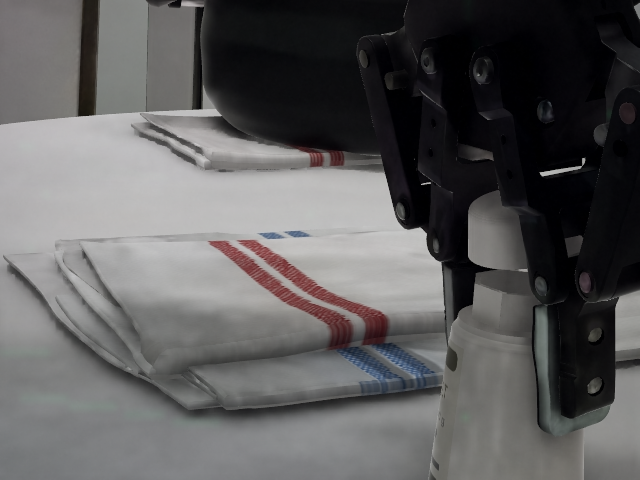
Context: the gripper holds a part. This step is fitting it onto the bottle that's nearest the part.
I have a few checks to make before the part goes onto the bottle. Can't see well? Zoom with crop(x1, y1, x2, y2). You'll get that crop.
crop(430, 180, 640, 390)
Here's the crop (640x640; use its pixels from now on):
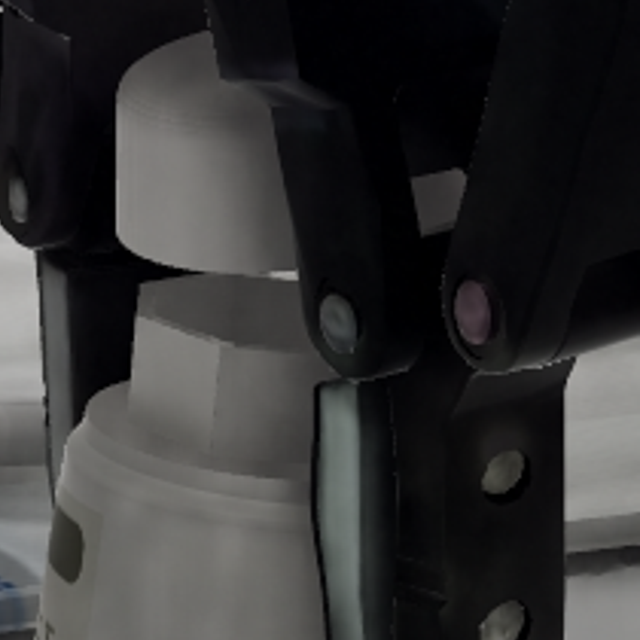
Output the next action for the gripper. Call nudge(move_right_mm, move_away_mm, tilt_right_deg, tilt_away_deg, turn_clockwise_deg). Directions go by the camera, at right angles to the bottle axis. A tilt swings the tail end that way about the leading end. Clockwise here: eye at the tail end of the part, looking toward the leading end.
nudge(-0.9, -1.5, 12, 7, 0)
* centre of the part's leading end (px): (301, 203)
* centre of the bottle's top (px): (281, 311)
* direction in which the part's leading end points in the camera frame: [0.16, 0.93, 0.33]
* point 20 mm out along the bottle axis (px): (301, 99)
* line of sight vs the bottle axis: 75 degrees
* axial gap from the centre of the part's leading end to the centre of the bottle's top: 0.0100 m
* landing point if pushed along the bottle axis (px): (291, 308)
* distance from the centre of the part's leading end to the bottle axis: 0.0017 m
